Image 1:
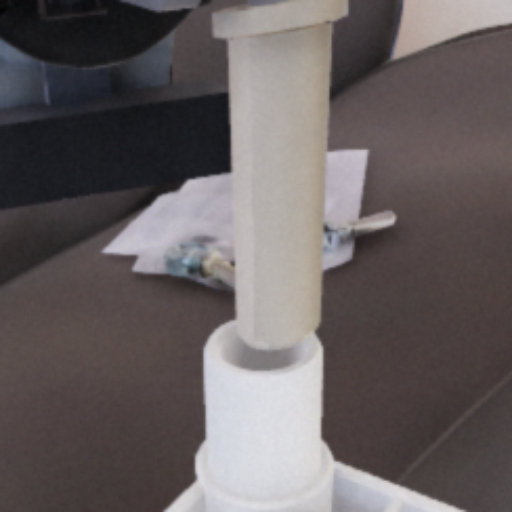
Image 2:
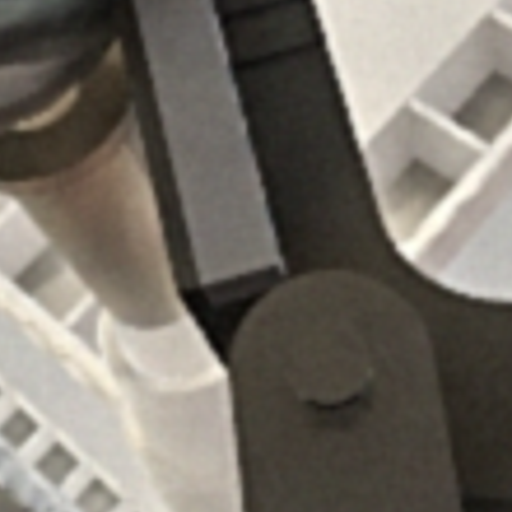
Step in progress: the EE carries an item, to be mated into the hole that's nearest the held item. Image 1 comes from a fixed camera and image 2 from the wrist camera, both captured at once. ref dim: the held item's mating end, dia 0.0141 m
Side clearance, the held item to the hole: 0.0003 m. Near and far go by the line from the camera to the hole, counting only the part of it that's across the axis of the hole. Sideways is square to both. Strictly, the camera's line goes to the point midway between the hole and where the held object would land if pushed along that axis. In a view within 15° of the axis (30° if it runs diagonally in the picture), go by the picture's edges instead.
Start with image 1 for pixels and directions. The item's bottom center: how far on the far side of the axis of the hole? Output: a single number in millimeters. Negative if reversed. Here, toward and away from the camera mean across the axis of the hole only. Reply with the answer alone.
-2.9

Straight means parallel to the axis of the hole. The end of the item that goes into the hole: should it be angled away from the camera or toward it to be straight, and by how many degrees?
Away from the camera, 6.6°

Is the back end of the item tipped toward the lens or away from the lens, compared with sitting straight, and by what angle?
Away from the lens, 6.6°

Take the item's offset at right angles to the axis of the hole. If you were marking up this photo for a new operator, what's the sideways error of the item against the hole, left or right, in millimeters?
Right, 2.6 mm

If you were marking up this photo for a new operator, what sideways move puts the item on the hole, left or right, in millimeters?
Left, 2.6 mm

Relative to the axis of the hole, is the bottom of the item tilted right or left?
Right

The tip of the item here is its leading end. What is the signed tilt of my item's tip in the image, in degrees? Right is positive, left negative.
2.0°
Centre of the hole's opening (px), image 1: (262, 344)
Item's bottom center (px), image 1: (277, 338)
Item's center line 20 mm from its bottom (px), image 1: (273, 221)
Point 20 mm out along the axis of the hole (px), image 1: (261, 237)
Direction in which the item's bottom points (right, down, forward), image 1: [0.13, 0.86, 0.49]
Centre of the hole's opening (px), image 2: (178, 317)
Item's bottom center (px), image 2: (158, 282)
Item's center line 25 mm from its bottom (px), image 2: (114, 203)
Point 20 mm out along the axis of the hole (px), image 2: (145, 240)
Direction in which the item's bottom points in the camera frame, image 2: [0.13, 0.45, 0.88]
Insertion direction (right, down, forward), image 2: [0.14, 0.55, 0.82]
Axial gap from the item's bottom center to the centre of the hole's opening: 3.0 mm
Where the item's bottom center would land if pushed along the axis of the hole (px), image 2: (162, 293)
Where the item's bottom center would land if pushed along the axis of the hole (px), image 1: (277, 353)

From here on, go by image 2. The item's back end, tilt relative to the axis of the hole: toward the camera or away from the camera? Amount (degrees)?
6.7° toward

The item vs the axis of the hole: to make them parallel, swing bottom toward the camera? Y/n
Yes
